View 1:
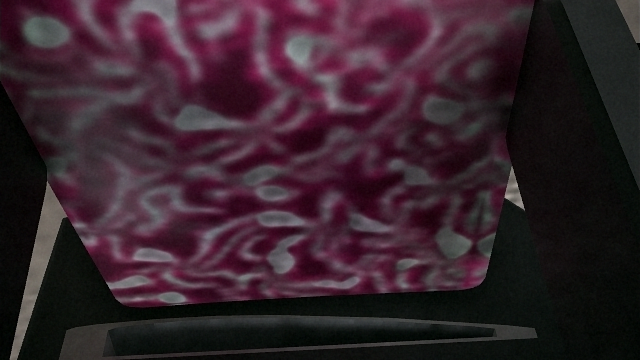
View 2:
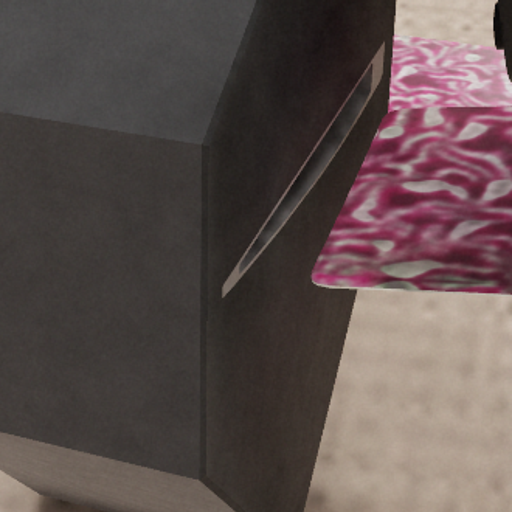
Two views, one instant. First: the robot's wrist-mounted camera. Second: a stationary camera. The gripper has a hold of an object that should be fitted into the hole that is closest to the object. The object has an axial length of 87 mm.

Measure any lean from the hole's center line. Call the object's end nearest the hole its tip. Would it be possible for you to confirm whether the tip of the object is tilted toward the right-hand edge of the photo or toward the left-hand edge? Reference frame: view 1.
It is tilted toward the right-hand edge.
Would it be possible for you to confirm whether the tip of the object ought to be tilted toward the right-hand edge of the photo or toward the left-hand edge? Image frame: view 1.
It ought to be tilted toward the left-hand edge.
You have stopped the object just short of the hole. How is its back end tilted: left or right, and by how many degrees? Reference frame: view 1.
Left, 5°
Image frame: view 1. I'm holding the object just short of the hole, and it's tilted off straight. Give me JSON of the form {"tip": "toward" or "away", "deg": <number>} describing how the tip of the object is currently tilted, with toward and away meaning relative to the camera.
{"tip": "away", "deg": 6}
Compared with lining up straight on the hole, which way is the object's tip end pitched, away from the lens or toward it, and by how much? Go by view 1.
Away from the lens, 6°
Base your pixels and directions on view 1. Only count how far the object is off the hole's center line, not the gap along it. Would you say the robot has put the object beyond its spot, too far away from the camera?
Yes
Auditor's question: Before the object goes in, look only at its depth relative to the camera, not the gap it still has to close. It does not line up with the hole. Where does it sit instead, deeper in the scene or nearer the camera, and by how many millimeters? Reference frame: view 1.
Deeper in the scene, 2 mm
